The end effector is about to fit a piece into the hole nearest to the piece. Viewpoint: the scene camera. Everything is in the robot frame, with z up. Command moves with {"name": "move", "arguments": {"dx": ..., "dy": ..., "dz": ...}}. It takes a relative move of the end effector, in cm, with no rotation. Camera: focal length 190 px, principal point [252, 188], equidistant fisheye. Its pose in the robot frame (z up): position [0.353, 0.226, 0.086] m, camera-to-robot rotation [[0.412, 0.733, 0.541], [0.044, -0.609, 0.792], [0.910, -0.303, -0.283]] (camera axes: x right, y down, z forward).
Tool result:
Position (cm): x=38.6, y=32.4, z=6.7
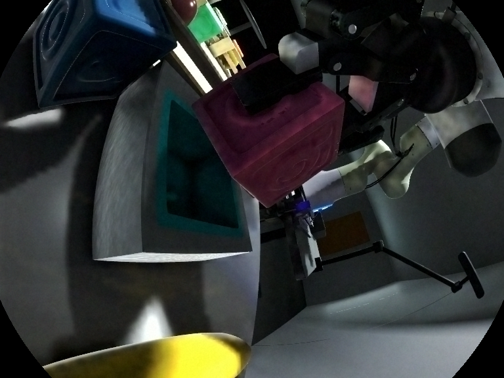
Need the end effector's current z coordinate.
6.7
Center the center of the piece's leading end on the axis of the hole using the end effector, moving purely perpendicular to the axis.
{"name": "move", "arguments": {"dx": -0.5, "dy": -0.8, "dz": 0.0}}
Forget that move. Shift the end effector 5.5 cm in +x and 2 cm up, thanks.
{"name": "move", "arguments": {"dx": 5.5, "dy": 0.0, "dz": 2.0}}
